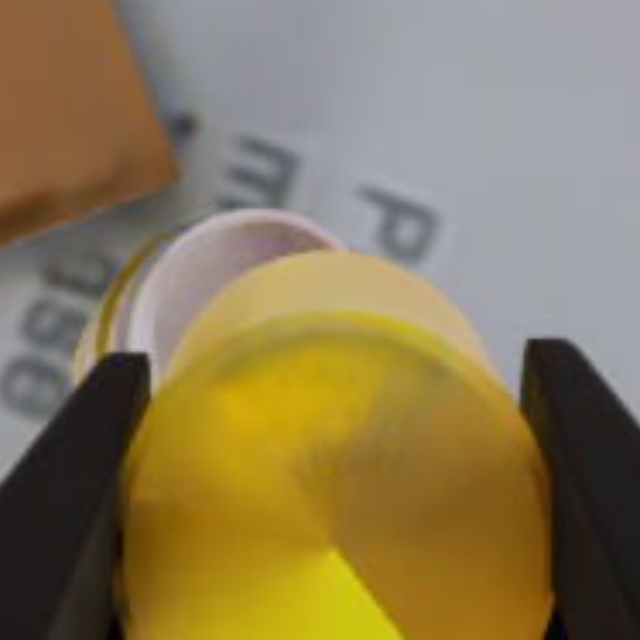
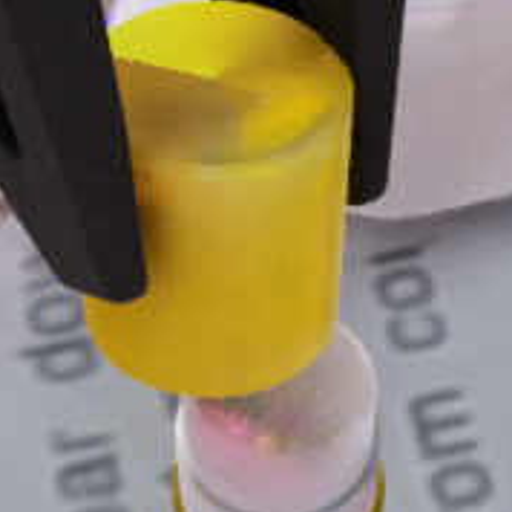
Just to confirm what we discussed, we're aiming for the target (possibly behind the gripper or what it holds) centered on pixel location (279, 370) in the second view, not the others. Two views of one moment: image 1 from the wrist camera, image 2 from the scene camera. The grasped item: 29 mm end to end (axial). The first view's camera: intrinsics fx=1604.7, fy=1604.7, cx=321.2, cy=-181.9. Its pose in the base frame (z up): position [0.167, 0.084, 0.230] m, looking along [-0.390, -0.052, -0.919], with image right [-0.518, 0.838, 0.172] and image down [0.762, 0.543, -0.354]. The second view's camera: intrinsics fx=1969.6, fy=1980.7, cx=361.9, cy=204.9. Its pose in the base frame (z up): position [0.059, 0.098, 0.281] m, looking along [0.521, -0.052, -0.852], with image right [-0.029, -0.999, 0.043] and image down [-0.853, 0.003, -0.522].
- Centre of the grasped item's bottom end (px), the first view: x=329, y=429
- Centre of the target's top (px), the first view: x=267, y=333
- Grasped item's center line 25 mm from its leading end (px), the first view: x=333, y=527
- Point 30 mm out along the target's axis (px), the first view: x=335, y=305
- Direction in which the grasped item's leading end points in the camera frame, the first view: [0.00, 0.14, 0.99]
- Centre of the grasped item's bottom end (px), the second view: x=211, y=302
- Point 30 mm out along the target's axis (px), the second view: x=282, y=220
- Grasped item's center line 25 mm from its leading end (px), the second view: x=213, y=112
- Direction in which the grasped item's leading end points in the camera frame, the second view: [-0.06, 0.74, 0.68]
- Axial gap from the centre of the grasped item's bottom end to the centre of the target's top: 7.2 mm
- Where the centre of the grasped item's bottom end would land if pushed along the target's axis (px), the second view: x=213, y=335
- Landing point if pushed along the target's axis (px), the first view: x=313, y=429

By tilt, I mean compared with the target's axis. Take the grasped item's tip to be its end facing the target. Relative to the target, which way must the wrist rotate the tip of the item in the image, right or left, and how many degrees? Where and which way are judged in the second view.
Right, 2 degrees

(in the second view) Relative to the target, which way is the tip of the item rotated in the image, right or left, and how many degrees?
Left, 2 degrees

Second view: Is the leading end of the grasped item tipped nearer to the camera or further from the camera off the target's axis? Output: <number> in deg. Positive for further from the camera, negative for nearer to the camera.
-16

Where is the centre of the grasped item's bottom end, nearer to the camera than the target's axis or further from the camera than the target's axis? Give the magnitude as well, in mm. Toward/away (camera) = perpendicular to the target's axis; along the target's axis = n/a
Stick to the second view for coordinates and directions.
Further, 4.2 mm

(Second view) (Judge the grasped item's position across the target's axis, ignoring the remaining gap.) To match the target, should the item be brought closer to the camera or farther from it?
Closer
